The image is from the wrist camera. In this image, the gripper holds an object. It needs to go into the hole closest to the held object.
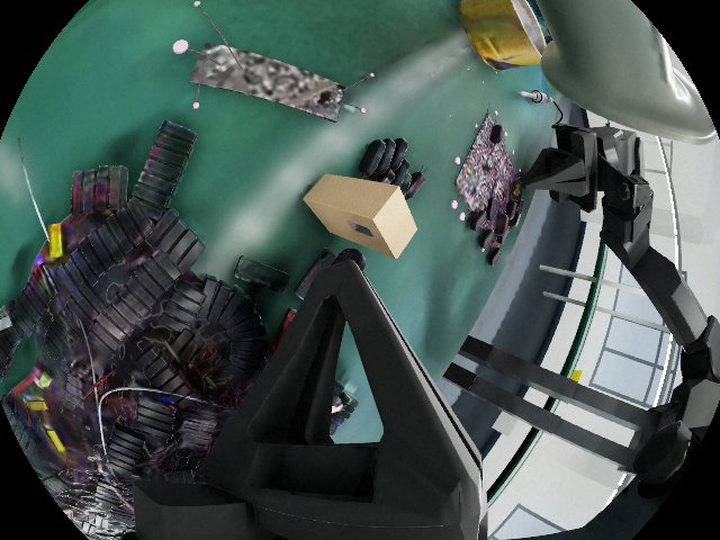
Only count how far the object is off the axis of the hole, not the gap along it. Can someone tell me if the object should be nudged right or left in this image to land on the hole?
It should be nudged left.
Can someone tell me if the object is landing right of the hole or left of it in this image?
It's landing right of it.
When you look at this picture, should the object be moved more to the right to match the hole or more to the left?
left
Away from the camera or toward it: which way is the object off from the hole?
toward
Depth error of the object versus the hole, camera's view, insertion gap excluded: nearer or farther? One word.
nearer
